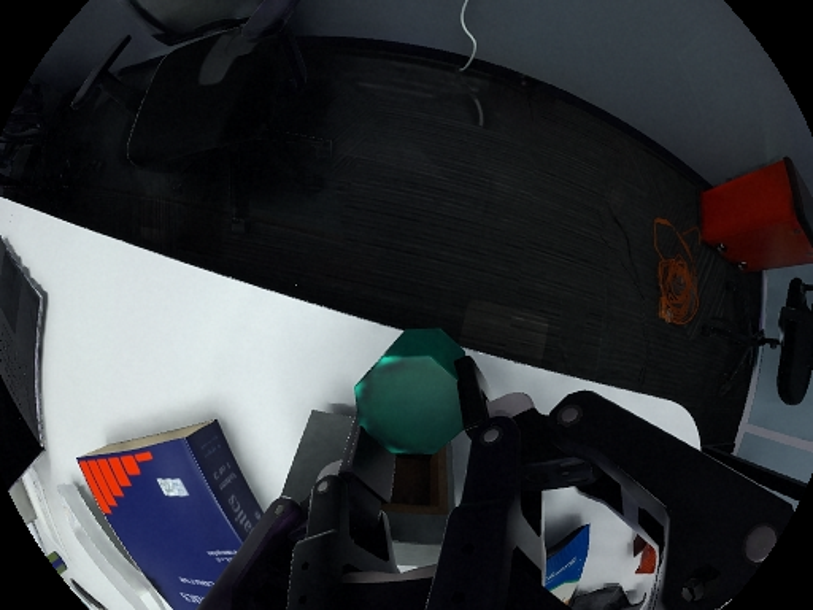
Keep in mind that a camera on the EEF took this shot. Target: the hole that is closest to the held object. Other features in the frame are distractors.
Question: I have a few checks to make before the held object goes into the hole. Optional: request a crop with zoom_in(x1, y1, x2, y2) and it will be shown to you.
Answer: zoom_in(240, 240, 530, 530)
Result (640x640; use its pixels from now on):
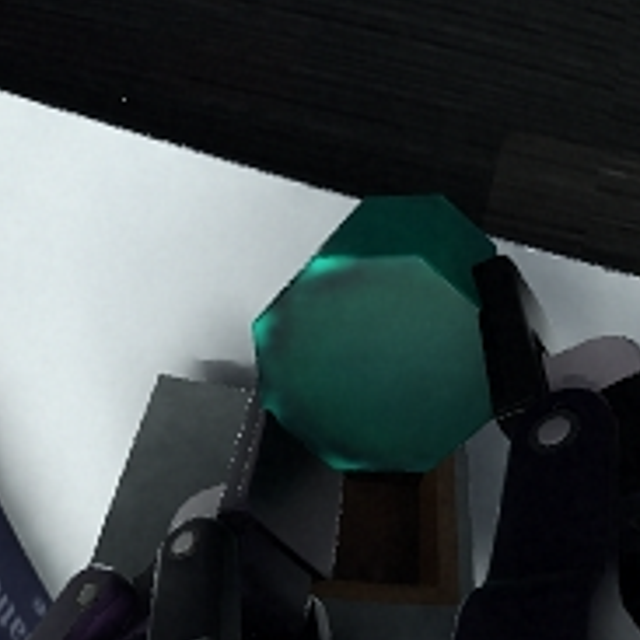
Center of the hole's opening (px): (353, 502)
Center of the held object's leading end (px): (397, 410)
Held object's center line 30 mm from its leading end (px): (387, 263)
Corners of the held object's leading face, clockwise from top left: (368, 362), (454, 362), (436, 474), (324, 469)
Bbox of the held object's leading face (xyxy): [324, 362, 454, 474]
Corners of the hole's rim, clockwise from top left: (282, 421), (437, 441), (439, 589), (254, 568)
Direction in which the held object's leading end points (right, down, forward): [0.07, 0.99, 0.15]
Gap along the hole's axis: 37.8 mm
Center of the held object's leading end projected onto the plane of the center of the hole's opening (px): (368, 508)
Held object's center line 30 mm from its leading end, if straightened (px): (429, 294)

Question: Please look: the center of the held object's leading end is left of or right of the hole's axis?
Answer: Right

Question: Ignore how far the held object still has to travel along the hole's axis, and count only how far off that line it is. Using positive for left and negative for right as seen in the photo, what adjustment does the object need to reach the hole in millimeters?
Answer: +3.7 mm

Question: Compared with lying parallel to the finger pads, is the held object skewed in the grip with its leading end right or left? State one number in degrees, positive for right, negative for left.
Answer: -25.6

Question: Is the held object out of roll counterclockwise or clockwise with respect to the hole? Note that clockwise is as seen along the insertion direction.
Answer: Clockwise

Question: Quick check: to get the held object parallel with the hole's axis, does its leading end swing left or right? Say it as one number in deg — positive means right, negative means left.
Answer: -16.1

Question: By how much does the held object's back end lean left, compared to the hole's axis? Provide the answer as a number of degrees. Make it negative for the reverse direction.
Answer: 16.1

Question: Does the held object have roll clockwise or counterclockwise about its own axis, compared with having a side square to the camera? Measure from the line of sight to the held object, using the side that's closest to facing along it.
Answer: Clockwise

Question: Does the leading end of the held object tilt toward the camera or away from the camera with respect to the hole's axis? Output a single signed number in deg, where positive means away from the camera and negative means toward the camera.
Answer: -17.2

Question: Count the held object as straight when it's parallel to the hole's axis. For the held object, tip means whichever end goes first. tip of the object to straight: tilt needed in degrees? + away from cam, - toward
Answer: +17.2°
